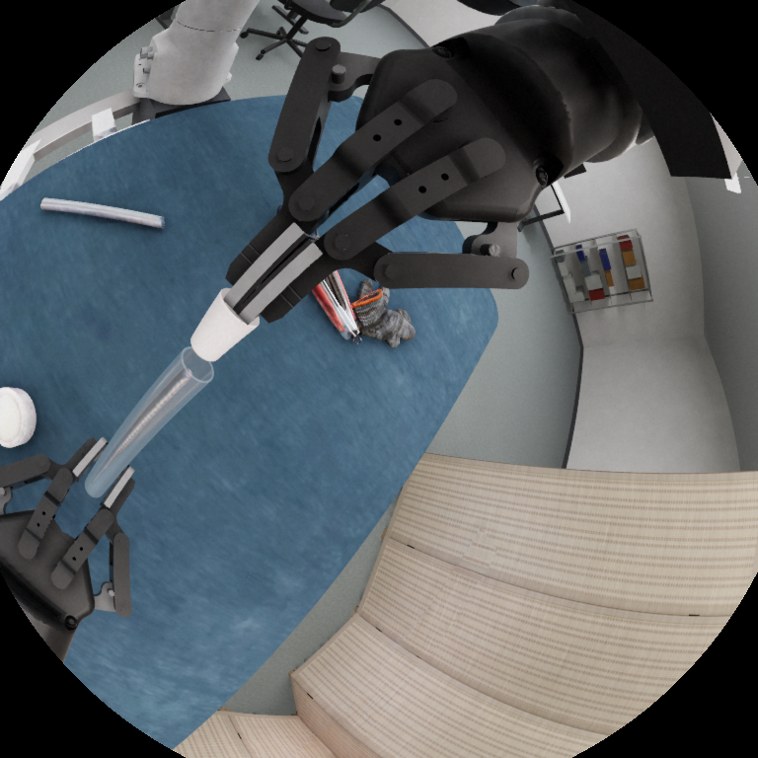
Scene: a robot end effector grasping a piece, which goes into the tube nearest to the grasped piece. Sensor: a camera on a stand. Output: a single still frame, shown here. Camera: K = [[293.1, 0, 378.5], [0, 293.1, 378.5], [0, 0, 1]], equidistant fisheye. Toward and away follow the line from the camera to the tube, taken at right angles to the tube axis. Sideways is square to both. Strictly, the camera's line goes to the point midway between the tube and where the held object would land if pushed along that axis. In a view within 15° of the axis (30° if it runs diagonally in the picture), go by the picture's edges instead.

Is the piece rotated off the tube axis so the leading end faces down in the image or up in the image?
Down
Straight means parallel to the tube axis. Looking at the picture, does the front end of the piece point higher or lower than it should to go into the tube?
lower
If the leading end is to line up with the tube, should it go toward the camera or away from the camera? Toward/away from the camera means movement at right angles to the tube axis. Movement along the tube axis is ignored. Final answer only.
Away
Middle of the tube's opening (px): [198, 363]
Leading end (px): [204, 348]
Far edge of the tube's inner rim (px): [205, 356]
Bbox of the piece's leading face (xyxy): [189, 334, 217, 362]
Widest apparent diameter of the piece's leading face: 35 px
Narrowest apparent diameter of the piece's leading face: 19 px
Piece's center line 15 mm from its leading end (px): [224, 324]
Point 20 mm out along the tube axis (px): [223, 339]
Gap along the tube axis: 17 mm
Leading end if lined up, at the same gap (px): [219, 343]
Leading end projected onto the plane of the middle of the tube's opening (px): [183, 370]
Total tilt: 5°
